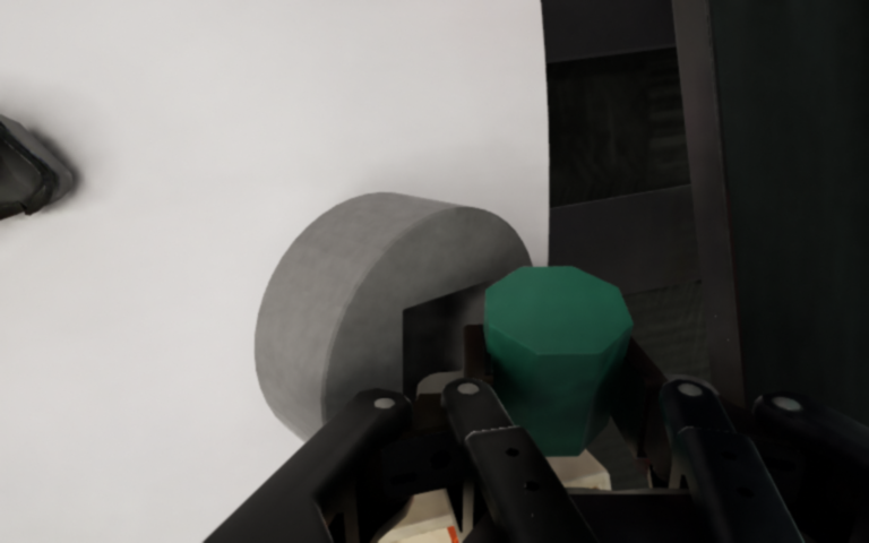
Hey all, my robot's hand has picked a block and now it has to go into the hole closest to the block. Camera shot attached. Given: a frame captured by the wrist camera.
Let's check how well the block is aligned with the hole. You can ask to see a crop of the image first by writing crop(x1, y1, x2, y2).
crop(280, 50, 720, 490)
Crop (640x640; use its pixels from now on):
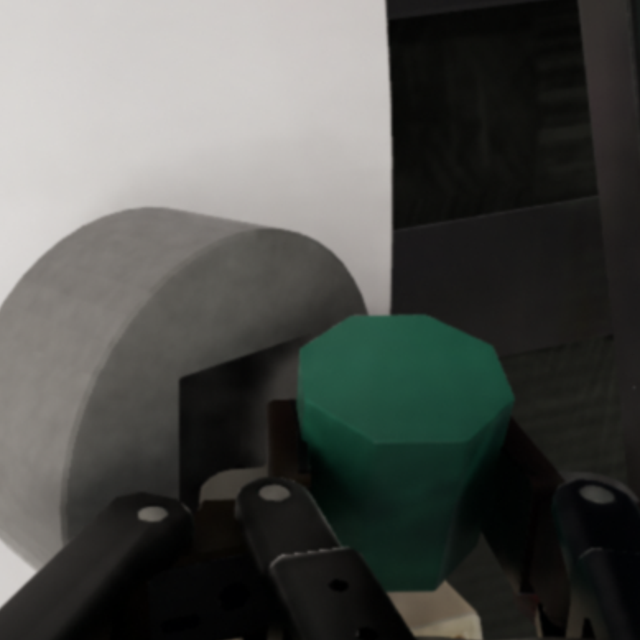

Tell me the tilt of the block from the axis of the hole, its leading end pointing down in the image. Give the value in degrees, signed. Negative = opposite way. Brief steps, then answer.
Leading end at [319, 406]
30 mm back along its center line: [440, 480]
If it were straight, that would be at [444, 454]
The difference has a component of 25.0 px down in the image
At about 5.36 px/mm, that's 25.0 / 5.36 = 4.7 mm
Its rear end leans asin(4.7 / 30) = 9° that way, so its leading end points up in the image
So: -9

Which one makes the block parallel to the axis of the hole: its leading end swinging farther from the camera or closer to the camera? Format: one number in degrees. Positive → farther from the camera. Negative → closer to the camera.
7

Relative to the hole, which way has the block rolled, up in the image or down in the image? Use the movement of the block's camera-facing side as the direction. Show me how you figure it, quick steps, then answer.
Across its leading end, its midline runs from [289, 427] to [346, 387]
Matched to the hole, that would run from [290, 419] to [345, 395]
So it's rolled about 13° down in the image
So: Down

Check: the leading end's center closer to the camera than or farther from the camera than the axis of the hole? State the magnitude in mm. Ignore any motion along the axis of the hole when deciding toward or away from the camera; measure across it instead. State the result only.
Farther, 5.2 mm

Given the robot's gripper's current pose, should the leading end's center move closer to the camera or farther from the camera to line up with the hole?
Closer

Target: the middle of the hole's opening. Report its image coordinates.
[248, 444]

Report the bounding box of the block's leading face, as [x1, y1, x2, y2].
[286, 311, 353, 495]

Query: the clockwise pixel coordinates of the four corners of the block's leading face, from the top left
[292, 349], [353, 311], [340, 453], [286, 495]

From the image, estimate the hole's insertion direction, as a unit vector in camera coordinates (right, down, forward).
[-0.69, -0.22, 0.69]

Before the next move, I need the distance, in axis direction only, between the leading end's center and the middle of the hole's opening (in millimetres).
9.7 mm

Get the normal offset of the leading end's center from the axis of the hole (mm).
14.1 mm
